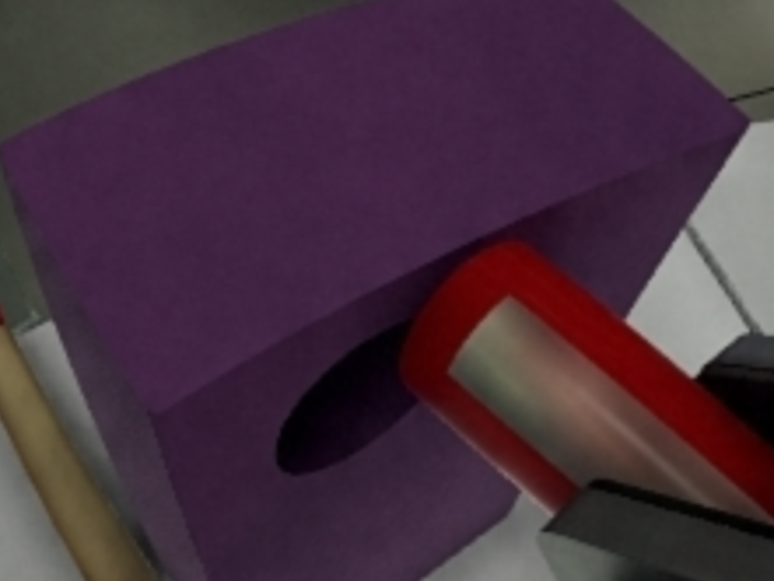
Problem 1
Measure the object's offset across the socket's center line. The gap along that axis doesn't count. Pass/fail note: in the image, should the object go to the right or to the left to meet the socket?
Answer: To the left
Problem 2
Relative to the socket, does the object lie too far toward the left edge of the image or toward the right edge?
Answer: It lies too far toward the right edge.
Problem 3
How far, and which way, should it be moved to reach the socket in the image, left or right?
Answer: 11.3 mm left
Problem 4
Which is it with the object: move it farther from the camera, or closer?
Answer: Move it farther from the camera, 3.2 mm.
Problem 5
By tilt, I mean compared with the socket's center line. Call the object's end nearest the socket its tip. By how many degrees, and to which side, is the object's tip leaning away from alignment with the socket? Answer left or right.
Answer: 8 degrees, left
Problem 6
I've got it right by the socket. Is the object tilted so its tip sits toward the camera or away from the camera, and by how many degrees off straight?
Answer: Tip away from the camera, 3°
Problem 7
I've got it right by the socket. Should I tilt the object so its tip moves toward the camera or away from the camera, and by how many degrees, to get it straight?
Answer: Tip toward the camera, 3°
